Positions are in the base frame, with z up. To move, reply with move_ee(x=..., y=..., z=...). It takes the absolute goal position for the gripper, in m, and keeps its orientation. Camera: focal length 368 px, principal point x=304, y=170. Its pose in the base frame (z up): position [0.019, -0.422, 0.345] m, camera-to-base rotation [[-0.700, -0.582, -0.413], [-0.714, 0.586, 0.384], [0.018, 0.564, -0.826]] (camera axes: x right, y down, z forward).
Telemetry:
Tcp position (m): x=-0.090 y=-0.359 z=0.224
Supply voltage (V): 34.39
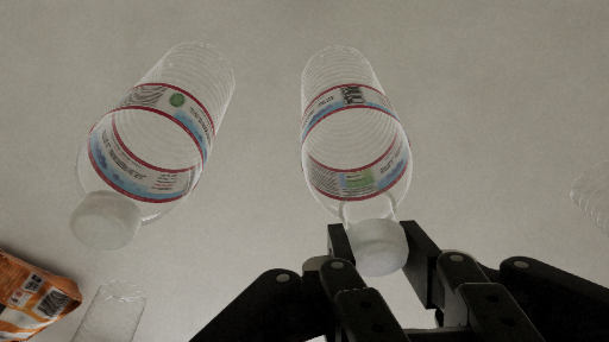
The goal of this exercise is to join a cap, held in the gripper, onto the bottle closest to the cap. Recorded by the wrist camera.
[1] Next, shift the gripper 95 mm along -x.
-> move_ee(x=-0.185, y=-0.359, z=0.224)
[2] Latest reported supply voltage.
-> 34.39 V
